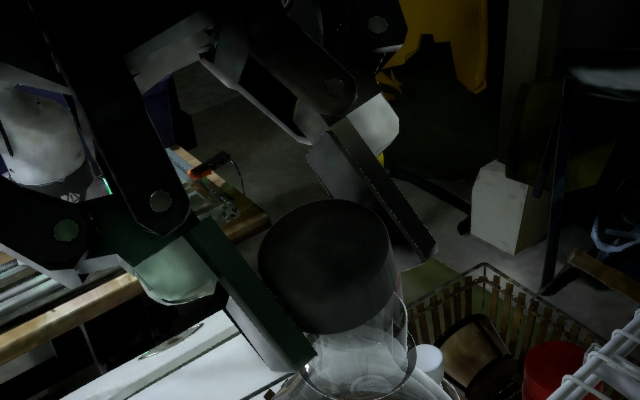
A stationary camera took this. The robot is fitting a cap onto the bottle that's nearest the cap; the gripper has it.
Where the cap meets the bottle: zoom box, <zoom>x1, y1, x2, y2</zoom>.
<zoom>200, 130, 470, 400</zoom>
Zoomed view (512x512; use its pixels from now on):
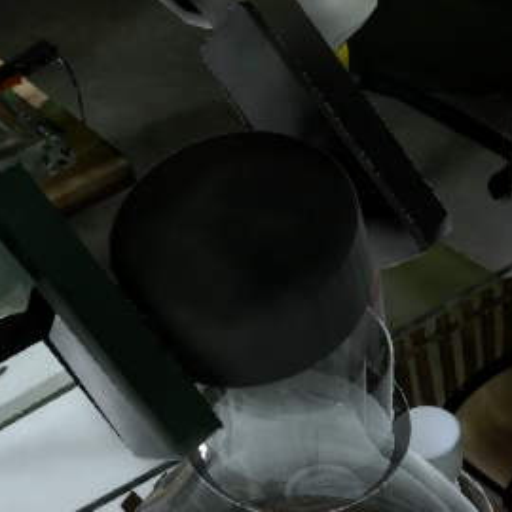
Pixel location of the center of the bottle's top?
(290, 344)
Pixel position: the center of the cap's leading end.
(251, 284)
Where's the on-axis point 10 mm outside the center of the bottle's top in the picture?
(285, 281)
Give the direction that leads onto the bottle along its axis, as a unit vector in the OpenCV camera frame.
[0.08, 0.83, 0.56]
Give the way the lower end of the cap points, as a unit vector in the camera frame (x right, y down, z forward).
[0.21, 0.69, 0.69]
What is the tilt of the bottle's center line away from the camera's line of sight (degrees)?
47 deg
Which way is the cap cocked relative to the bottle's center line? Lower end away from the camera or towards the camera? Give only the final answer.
away
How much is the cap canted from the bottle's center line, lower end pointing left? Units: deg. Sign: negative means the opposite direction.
-8
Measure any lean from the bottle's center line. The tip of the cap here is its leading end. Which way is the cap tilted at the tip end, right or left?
Right
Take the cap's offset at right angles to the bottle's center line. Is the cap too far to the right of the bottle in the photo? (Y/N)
N
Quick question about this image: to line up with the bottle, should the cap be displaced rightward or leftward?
It should be displaced rightward.
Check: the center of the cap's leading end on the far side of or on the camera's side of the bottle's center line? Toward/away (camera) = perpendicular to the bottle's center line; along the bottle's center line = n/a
far side
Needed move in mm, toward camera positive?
4 mm
